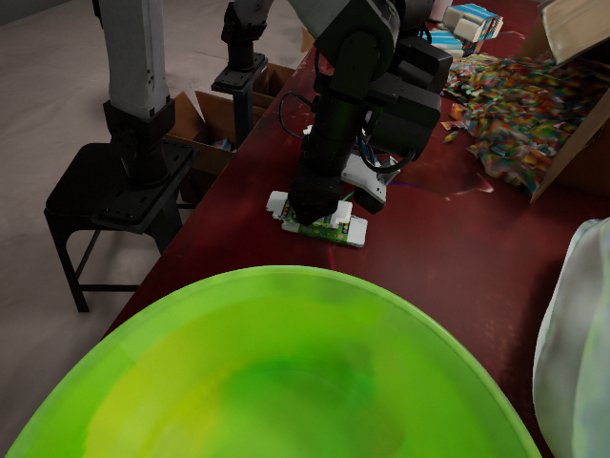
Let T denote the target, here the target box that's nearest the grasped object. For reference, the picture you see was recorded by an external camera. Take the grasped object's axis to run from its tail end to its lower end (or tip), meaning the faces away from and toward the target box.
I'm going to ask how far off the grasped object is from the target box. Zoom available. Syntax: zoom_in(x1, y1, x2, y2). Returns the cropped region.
zoom_in(230, 110, 430, 310)
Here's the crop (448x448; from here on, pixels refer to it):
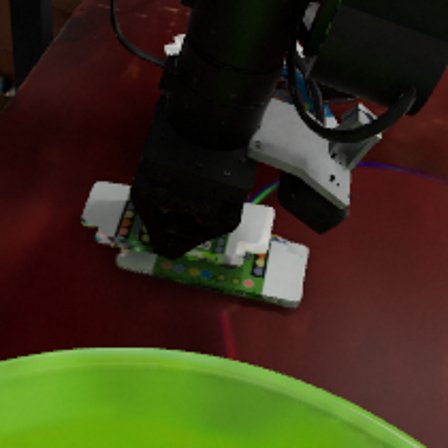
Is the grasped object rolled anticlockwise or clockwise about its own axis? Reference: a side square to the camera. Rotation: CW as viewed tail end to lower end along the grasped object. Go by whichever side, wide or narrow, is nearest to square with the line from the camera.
Clockwise
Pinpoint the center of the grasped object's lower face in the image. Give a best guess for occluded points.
x=176, y=224
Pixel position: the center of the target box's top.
x=214, y=251
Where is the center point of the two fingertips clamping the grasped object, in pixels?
x=173, y=224
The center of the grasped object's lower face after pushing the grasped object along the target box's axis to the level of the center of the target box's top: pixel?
x=173, y=242
